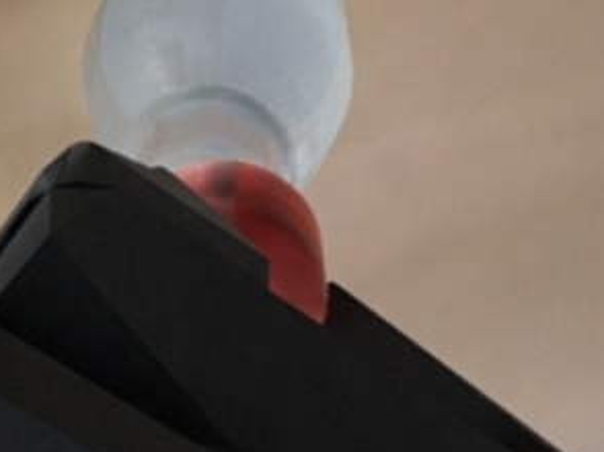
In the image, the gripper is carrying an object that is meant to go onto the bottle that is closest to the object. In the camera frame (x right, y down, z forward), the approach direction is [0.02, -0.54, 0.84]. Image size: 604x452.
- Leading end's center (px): [224, 252]
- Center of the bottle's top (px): [204, 207]
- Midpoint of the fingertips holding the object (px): [227, 257]
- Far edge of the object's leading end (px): [218, 336]
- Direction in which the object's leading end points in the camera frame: [0.02, -0.54, 0.84]
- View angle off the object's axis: 29°
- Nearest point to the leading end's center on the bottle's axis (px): [202, 232]
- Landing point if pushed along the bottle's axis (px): [225, 226]
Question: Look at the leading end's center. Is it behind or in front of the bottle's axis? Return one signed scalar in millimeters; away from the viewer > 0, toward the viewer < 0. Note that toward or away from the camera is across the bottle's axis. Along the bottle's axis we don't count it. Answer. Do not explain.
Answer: 4
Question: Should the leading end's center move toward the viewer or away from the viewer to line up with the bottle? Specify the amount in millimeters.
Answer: Toward, 4 mm
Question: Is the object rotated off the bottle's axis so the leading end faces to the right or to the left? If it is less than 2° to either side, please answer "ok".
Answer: ok
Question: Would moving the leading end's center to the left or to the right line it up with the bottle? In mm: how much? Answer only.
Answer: Left, 4 mm
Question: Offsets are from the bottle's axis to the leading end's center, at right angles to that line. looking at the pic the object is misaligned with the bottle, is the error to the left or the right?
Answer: to the right
